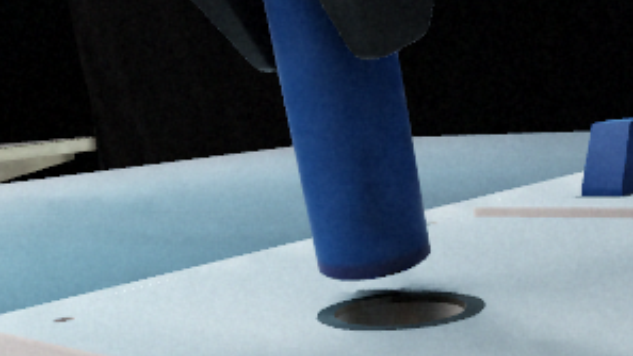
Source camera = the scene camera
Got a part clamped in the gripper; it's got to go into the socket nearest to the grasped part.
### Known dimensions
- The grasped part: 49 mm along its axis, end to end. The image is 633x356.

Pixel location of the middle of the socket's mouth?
(399, 309)
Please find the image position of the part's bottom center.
(374, 262)
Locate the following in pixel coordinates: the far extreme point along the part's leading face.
(373, 246)
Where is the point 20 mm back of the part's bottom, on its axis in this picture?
(349, 124)
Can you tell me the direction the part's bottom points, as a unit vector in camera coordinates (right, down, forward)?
[0.22, 0.93, 0.29]
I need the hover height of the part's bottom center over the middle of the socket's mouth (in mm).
4.6
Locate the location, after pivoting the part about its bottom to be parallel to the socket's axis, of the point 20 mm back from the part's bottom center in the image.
(362, 120)
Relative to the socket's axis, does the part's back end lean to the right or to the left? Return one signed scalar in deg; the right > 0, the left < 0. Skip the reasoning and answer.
-5
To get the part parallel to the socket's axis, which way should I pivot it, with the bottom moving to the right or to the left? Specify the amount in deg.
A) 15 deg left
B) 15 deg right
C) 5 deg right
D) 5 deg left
D
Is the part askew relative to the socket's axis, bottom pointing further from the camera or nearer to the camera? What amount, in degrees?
7 deg further
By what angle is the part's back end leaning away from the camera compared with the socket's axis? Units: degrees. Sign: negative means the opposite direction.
-7
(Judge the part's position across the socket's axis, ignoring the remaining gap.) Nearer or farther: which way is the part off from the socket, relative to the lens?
Farther
